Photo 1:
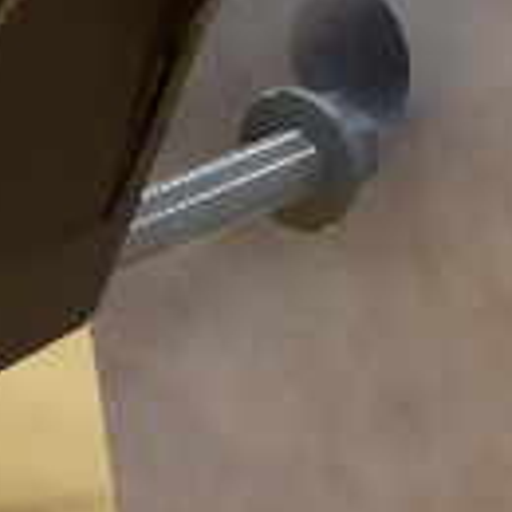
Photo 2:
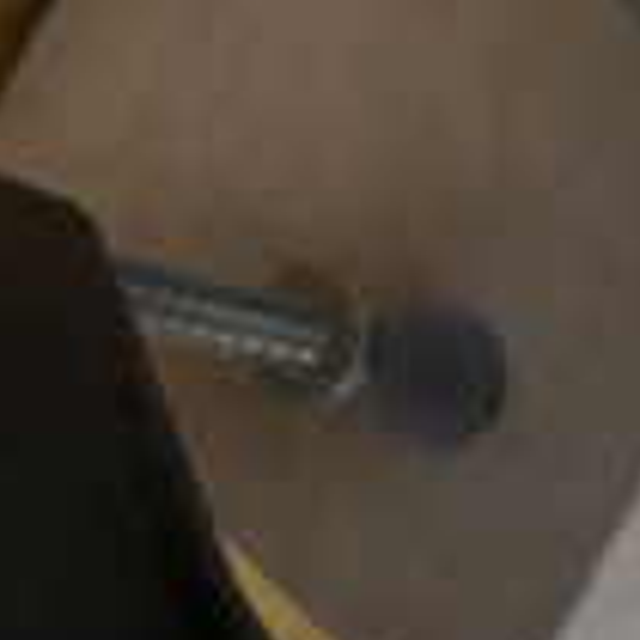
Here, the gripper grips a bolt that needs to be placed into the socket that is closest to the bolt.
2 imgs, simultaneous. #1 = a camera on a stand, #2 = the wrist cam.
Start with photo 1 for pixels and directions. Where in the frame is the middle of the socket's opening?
(349, 56)

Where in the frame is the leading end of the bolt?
(347, 140)

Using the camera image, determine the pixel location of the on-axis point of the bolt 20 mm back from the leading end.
(167, 216)

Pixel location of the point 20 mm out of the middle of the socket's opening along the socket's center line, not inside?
(153, 114)

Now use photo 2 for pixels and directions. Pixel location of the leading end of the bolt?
(354, 346)

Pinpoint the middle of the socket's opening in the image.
(436, 375)

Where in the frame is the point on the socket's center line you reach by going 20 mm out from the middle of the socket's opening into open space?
(276, 322)

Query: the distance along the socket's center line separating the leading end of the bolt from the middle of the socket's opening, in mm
2.9 mm

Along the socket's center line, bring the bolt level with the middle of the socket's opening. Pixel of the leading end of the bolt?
(376, 353)

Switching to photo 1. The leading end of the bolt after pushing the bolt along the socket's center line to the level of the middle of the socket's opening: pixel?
(374, 131)

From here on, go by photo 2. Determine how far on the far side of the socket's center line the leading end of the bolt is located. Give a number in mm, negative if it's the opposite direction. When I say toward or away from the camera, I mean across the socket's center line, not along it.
5.7

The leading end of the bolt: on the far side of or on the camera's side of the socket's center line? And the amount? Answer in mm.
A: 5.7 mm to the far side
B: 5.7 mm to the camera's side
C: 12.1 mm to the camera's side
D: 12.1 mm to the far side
A

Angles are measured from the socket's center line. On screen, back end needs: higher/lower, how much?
Higher, 3°

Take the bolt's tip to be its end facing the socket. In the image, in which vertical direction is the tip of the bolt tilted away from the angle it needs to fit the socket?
Up

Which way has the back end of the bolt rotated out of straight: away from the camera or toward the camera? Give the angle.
Away from the camera, 4°

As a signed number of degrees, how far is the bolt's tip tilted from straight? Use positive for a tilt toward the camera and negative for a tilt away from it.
+4°
